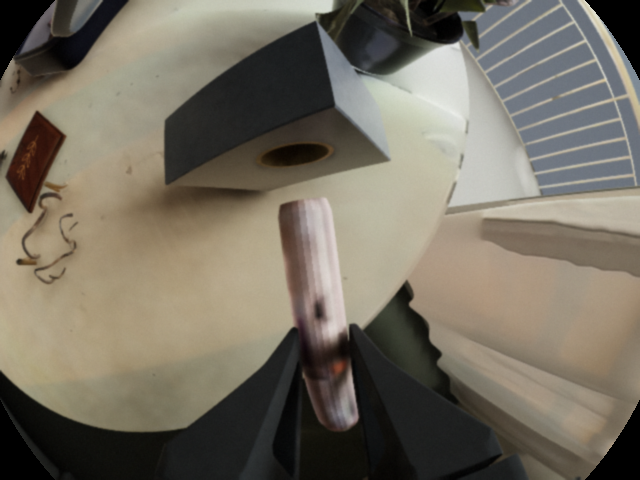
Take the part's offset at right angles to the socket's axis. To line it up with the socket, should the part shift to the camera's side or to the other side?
the camera's side
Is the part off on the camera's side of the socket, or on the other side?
the other side
